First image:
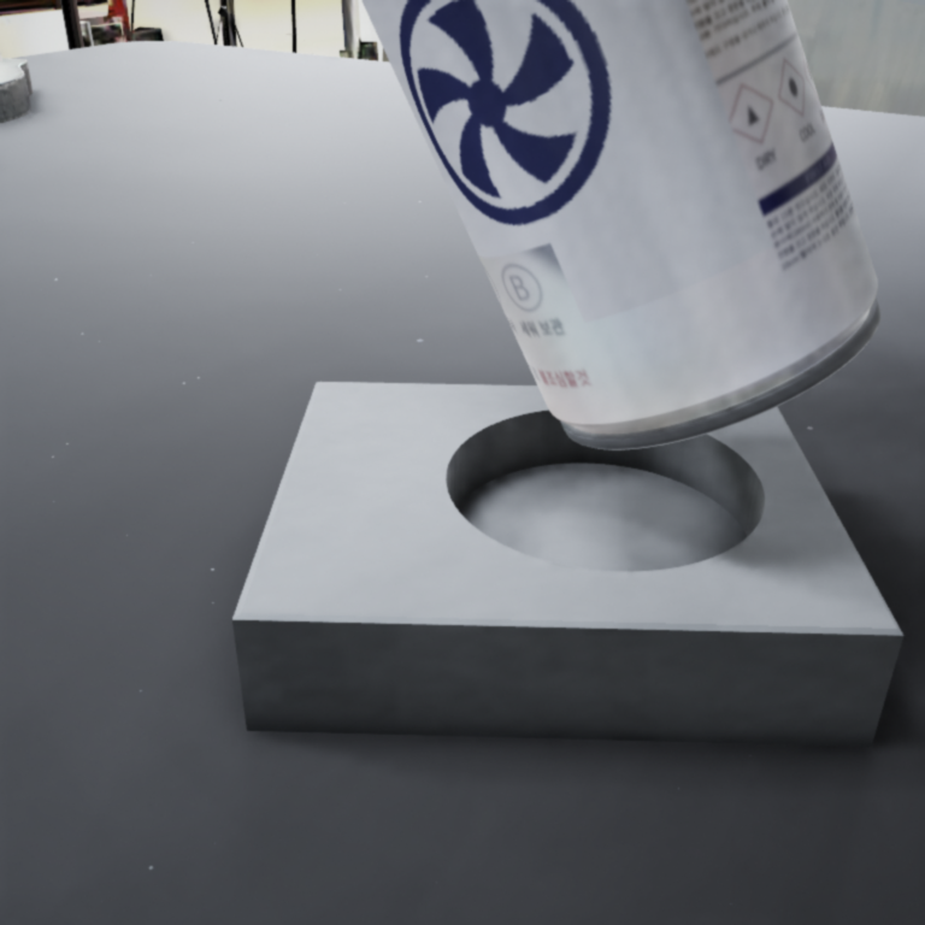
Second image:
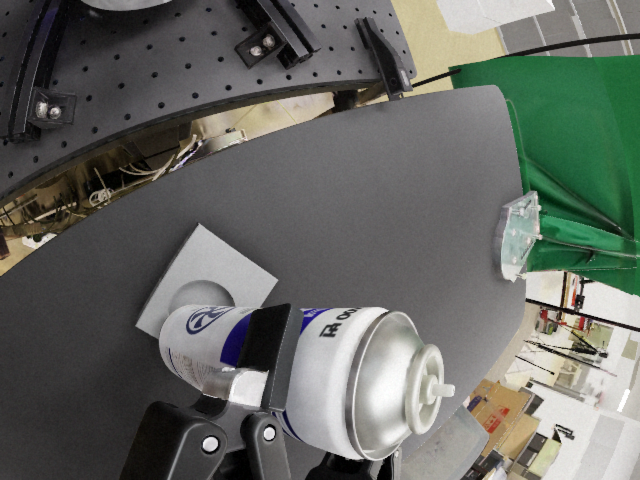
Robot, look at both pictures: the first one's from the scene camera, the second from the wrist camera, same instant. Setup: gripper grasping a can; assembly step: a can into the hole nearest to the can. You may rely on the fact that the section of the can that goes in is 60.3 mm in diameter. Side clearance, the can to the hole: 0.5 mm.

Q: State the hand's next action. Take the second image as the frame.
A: Tilt the can's rear end 23° left and 15° to the far side, pivoting on its leading end. Shift the can 0.0133 m right and 0.0121 m to the near side. Then guide it straight in.
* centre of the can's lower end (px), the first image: (713, 368)
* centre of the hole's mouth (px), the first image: (603, 478)
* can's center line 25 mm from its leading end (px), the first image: (663, 241)
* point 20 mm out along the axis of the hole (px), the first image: (611, 385)
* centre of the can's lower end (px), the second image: (192, 341)
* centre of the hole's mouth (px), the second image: (202, 314)
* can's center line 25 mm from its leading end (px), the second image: (206, 346)
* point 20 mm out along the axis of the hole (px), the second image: (204, 323)
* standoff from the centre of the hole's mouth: 0.0248 m
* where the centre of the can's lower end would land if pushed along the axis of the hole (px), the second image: (190, 329)
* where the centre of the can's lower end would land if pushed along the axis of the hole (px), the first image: (696, 485)
